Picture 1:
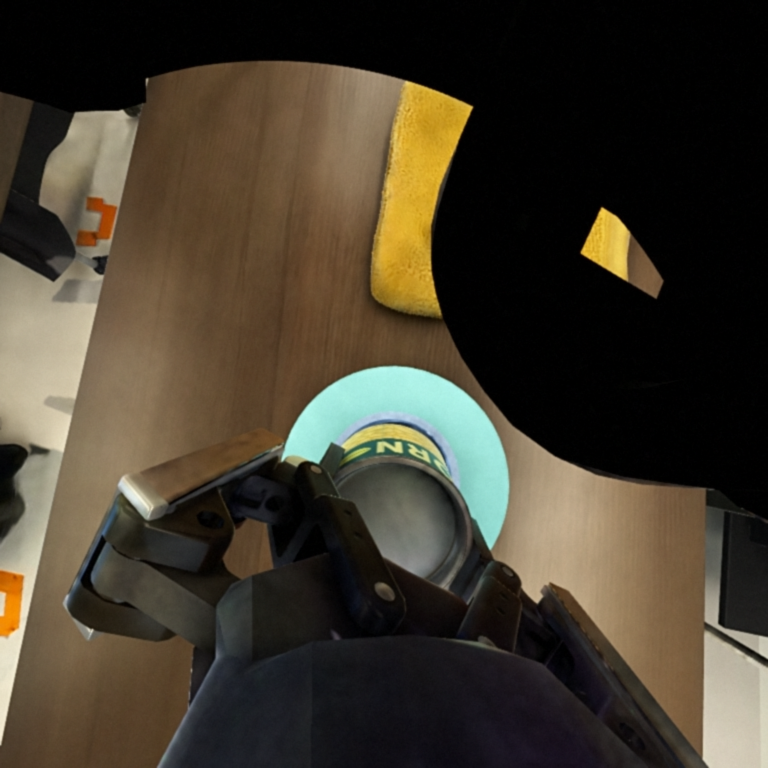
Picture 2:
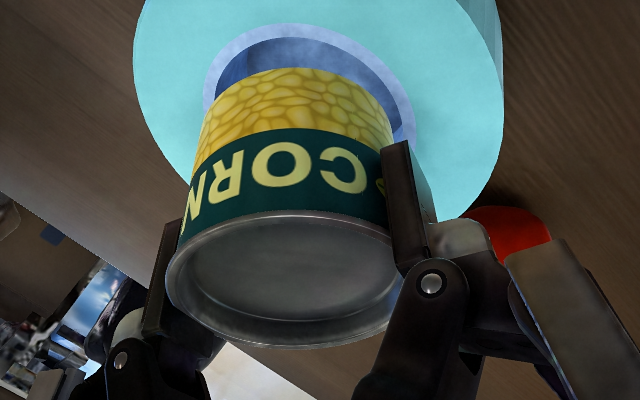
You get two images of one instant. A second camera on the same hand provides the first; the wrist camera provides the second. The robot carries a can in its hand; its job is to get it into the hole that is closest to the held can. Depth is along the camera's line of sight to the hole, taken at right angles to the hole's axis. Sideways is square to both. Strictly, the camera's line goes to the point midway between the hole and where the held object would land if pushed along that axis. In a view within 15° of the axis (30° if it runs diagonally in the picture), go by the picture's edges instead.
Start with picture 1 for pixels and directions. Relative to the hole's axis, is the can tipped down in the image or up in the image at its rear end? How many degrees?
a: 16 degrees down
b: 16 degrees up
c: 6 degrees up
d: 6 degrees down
a
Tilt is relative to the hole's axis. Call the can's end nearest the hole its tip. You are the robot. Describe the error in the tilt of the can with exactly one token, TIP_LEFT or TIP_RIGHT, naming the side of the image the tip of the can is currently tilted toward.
TIP_LEFT
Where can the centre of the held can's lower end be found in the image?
[388, 481]
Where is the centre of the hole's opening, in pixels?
[390, 479]
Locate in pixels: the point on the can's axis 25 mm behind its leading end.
[388, 502]
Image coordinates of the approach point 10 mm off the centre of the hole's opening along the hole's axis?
[389, 481]
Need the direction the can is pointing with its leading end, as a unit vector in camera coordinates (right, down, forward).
[0.01, -0.14, 0.99]
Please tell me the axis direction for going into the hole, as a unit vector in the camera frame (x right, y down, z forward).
[0.10, 0.14, 0.98]
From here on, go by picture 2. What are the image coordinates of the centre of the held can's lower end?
[297, 148]
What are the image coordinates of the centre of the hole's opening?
[305, 130]
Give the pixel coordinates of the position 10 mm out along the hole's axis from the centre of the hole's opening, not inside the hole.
[297, 147]
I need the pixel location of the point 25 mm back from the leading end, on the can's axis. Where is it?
[297, 204]
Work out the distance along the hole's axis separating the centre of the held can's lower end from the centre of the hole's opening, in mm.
9.7
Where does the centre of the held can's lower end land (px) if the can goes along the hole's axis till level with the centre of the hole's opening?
[305, 131]
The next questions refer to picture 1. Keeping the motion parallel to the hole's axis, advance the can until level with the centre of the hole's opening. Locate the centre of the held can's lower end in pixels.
[389, 479]
